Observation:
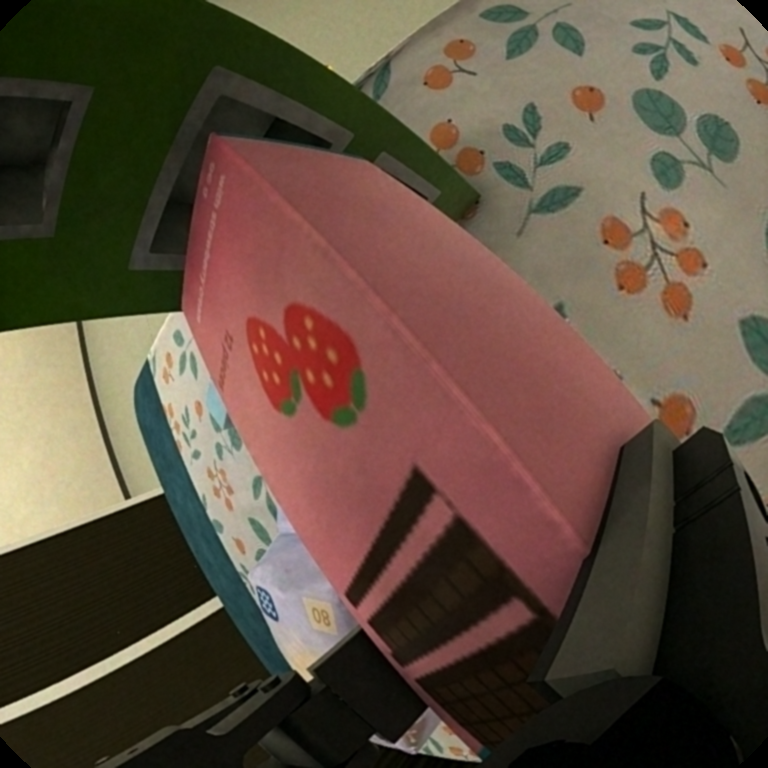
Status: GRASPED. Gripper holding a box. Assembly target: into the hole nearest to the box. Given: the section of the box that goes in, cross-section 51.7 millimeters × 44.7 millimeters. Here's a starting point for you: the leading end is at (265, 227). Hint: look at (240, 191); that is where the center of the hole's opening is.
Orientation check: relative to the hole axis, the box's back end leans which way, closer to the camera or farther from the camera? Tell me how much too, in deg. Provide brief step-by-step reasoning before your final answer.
If it were straight, the box would be seen about 47° from end-on
It's seen about 38° from end-on
Its back end leans 47 - 38 = 9° closer to the camera, so its leading end points farther from the camera
=> Closer, 9°
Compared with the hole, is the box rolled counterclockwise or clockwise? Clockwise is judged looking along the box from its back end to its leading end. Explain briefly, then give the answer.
Across its leading end, its midline runs from (246, 298) to (294, 141)
Matched to the hole, that would run from (231, 299) to (312, 146)
So it's rolled about 12° counterclockwise
=> Counterclockwise
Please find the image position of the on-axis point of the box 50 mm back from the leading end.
(365, 351)
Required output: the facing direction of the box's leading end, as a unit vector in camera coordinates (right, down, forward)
[-0.58, -0.74, 0.35]
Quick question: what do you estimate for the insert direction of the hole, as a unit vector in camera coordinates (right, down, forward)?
[-0.59, -0.78, 0.21]
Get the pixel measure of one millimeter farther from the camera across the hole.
2.3
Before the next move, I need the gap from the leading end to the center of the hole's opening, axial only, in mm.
20.1 mm
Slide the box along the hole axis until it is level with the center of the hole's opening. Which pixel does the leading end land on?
(238, 192)
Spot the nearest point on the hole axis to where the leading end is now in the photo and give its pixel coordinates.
(267, 226)
